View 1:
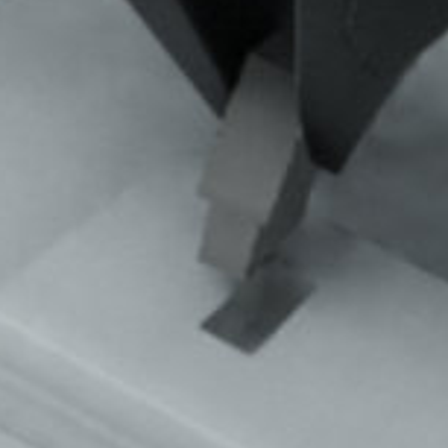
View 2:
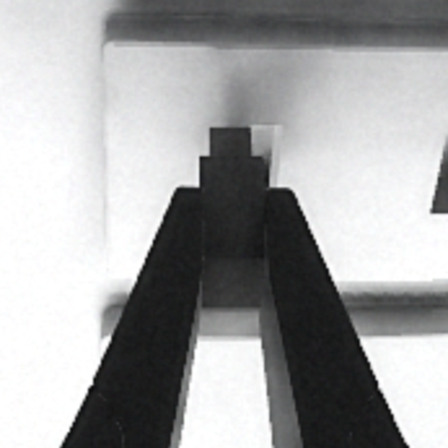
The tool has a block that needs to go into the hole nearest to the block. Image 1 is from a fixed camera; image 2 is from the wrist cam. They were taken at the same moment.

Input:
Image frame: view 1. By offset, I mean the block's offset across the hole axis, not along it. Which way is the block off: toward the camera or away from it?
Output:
Away from the camera, 5 mm.
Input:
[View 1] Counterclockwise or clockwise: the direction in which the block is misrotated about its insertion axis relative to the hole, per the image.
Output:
counterclockwise
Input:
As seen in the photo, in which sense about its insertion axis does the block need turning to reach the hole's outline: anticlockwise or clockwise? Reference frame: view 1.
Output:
clockwise
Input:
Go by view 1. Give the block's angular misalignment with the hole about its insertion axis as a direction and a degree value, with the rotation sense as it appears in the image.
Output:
anticlockwise 2.9 deg
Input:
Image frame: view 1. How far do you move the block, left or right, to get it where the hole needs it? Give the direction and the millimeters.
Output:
4 mm right
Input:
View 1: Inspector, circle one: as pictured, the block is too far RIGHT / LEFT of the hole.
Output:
Left
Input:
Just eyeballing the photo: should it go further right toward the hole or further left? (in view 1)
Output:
It should go further right.
